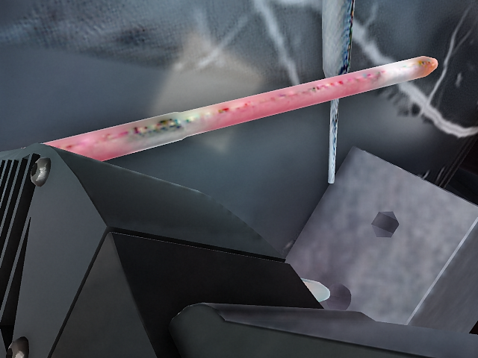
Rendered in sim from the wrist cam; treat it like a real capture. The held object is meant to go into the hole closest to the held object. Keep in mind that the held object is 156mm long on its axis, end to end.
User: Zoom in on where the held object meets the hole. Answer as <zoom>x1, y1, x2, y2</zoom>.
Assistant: <zoom>280, 240, 380, 340</zoom>
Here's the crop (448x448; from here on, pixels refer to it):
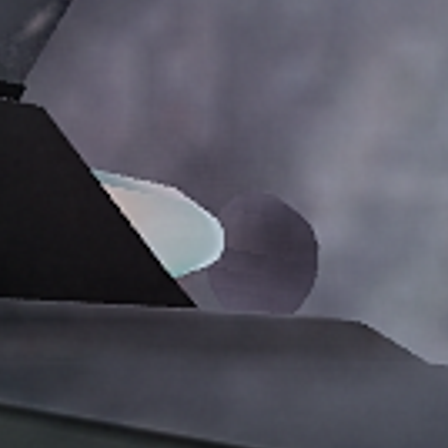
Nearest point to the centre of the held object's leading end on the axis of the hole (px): (228,250)
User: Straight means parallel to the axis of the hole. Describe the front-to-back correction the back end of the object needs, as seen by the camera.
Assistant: Leaning toward the camera
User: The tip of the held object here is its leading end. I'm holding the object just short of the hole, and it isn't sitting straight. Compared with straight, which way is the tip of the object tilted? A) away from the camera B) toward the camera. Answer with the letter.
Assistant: B
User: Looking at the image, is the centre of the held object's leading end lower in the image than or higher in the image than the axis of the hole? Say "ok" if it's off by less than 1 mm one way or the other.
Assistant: ok
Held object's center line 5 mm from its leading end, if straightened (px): (167,232)
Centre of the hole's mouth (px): (260,256)
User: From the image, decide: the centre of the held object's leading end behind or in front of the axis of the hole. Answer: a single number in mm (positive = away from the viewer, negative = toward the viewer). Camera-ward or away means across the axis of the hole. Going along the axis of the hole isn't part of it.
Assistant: 2
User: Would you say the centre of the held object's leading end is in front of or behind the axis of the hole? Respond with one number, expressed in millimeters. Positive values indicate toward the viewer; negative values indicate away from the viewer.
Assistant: -2
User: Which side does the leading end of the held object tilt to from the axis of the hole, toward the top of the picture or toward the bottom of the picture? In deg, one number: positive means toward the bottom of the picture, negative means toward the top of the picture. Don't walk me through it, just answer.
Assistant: 0
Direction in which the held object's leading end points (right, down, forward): [0.78, 0.29, 0.55]
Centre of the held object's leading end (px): (205,240)
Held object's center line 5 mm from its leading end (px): (164,231)
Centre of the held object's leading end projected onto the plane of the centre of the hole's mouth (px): (237,246)
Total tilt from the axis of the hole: 4°
